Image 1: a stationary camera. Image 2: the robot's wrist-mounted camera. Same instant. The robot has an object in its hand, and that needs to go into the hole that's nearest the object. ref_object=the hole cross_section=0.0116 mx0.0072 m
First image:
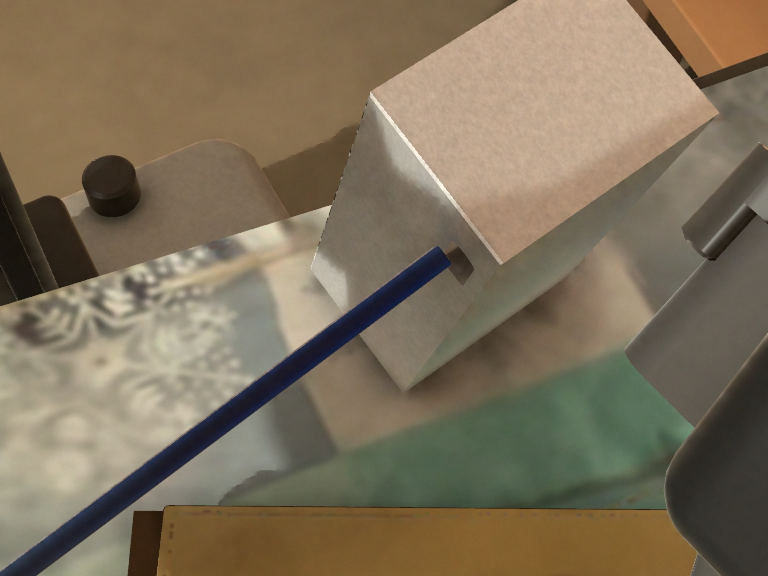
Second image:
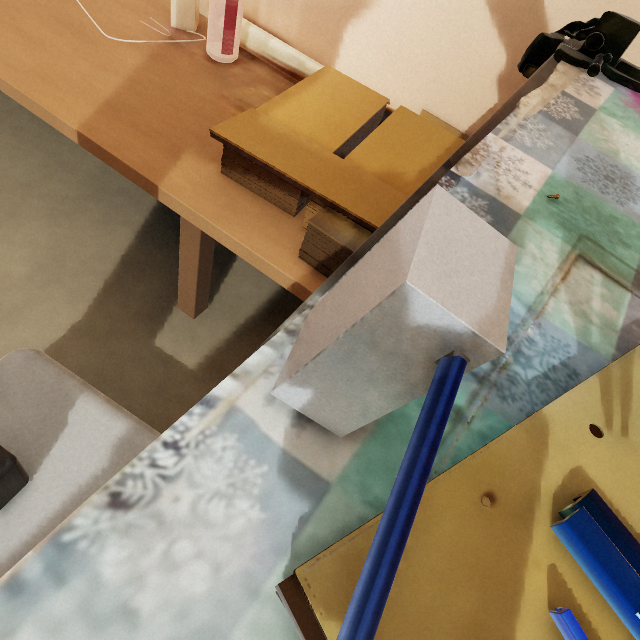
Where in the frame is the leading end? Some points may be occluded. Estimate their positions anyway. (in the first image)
(442, 255)
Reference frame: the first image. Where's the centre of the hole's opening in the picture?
(457, 263)
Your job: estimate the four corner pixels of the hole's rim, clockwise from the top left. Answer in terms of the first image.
(452, 238), (475, 268), (462, 286), (440, 258)
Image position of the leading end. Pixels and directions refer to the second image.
(453, 360)
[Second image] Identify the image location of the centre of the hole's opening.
(452, 361)
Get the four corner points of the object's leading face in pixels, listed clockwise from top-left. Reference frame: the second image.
(439, 357), (460, 354), (468, 362), (447, 365)
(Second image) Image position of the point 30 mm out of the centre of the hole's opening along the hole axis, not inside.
(437, 436)
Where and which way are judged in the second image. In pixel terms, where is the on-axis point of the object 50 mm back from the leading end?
(402, 506)
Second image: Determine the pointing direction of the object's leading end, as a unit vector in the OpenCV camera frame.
[0.42, -0.79, 0.44]
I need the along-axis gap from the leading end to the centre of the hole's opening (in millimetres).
3 mm
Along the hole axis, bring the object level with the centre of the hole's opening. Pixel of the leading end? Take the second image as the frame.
(455, 353)
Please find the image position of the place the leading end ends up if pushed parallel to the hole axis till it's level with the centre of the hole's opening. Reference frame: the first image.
(454, 247)
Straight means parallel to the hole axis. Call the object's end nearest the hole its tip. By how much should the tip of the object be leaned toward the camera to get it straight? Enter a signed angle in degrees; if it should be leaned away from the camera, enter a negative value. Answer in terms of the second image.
-11°
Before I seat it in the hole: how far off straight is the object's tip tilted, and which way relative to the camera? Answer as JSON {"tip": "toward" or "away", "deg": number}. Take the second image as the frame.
{"tip": "toward", "deg": 11}
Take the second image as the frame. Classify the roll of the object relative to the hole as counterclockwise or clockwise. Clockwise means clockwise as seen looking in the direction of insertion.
clockwise
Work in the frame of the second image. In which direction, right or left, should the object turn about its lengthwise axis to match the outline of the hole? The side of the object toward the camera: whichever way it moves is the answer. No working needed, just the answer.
left
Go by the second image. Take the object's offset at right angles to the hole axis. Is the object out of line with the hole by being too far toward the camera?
Yes
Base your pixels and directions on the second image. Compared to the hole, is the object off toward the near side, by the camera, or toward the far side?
Toward the near side, 4 mm.
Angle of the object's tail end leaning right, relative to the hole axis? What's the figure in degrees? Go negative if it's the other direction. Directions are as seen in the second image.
-7
